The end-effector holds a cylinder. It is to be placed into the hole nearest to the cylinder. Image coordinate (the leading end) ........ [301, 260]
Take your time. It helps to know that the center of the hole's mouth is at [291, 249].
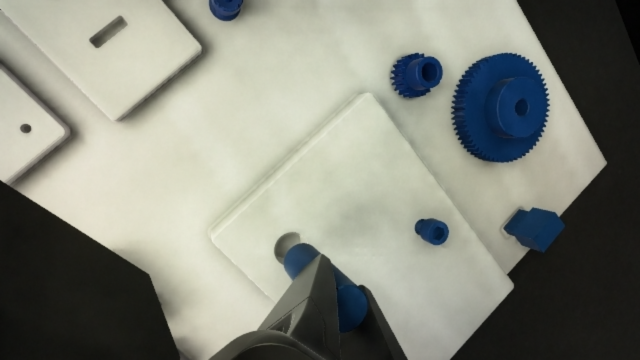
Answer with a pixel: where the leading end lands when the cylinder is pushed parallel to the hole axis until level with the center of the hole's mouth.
[288, 246]

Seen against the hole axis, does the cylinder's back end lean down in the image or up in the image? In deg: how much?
0.8° down

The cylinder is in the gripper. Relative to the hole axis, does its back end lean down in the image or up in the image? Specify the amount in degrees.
0.8° down

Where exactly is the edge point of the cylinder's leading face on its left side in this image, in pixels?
[283, 262]

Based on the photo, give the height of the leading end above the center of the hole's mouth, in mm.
22.5

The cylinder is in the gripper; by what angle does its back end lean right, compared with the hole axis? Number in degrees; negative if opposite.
1.2

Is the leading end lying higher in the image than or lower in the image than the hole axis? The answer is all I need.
higher

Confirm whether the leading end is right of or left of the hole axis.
left

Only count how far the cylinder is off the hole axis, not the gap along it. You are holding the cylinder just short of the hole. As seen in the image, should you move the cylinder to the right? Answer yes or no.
Yes

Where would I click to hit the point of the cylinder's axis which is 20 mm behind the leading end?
[316, 277]

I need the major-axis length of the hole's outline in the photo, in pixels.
35

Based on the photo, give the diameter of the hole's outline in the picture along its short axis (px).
32

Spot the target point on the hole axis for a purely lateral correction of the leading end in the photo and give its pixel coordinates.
[304, 263]

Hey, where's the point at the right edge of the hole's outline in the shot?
[308, 247]
